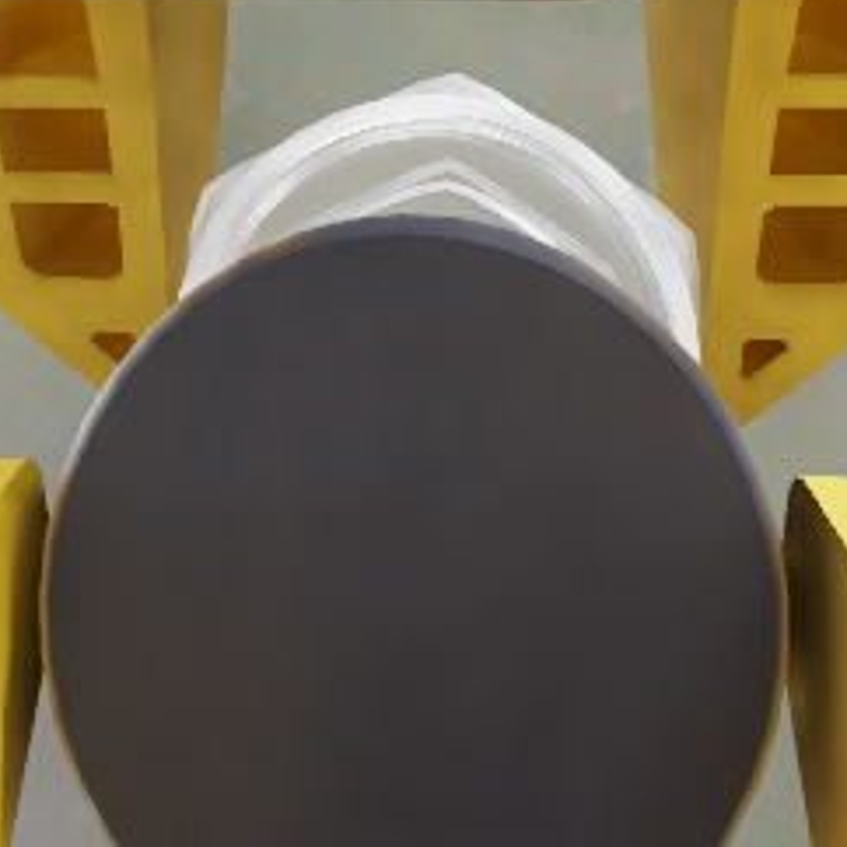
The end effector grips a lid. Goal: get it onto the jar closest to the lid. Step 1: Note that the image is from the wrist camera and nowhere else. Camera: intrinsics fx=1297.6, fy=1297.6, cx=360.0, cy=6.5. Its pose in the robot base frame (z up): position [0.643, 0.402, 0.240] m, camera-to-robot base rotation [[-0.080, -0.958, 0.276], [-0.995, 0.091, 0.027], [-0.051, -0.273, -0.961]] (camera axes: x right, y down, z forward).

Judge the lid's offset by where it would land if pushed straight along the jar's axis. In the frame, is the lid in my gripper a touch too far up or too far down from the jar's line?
down

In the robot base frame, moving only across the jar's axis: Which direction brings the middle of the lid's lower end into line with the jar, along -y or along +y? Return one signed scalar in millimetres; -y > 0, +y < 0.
3.0

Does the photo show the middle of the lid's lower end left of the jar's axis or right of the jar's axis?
left

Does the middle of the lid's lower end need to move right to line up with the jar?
yes

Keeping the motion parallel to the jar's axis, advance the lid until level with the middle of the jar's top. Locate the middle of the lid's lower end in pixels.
(412, 551)

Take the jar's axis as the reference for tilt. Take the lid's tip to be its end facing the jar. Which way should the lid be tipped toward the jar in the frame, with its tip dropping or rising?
dropping

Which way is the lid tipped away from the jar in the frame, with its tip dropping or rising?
rising

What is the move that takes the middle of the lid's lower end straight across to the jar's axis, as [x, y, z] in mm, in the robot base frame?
[14.9, -3.0, 0.0]

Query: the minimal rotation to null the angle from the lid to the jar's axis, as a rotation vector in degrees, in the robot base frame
[1, 4, 0]

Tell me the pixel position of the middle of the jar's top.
(432, 353)

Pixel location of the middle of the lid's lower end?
(410, 568)

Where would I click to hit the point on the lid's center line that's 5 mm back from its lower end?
(408, 585)

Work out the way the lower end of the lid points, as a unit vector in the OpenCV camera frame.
[0.07, 0.20, 0.98]

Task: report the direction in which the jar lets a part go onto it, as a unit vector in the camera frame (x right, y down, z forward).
[0.05, 0.27, 0.96]

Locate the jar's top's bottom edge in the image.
(436, 647)

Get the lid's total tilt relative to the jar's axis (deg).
4°
